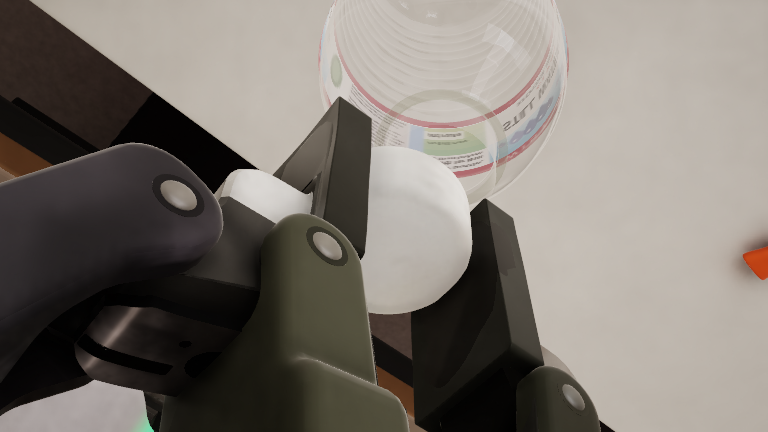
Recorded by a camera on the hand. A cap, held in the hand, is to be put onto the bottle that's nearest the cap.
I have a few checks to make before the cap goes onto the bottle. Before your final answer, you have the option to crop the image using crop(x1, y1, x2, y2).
crop(260, 40, 550, 330)
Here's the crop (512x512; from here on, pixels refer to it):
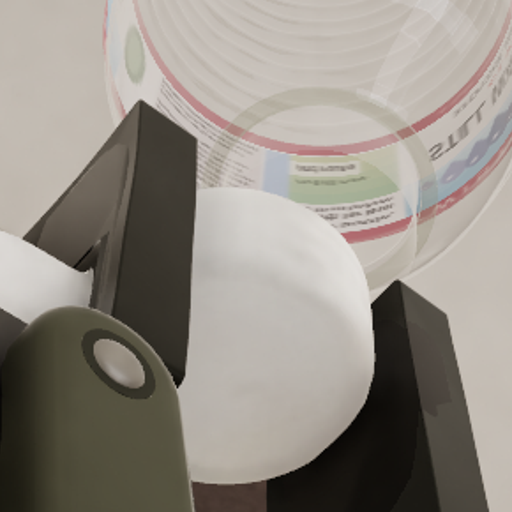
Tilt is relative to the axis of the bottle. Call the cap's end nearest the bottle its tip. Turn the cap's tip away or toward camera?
away
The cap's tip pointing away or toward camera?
toward
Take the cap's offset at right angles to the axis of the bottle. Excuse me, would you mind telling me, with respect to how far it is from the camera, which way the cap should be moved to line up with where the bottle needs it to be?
Farther from the camera
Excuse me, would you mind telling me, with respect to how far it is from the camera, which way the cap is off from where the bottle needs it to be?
Too near the camera
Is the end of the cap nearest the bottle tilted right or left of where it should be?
left
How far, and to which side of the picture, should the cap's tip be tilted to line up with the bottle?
5° to the right
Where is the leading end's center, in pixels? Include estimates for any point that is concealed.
x=225, y=309
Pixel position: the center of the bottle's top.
x=315, y=240
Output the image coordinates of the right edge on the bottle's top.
x=416, y=252
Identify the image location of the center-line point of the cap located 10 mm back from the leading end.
x=225, y=369
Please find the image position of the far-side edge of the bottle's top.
x=304, y=325
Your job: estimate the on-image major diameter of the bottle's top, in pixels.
200
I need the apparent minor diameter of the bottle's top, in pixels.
174
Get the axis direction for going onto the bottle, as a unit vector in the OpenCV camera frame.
[0.09, -0.52, 0.85]
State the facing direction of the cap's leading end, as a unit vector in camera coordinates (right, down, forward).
[0.01, -0.56, 0.83]
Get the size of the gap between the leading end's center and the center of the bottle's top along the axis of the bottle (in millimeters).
19.4
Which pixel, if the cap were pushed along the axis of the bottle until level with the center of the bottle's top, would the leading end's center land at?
x=241, y=218
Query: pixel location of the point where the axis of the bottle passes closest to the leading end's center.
x=309, y=334
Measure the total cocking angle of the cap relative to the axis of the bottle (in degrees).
6
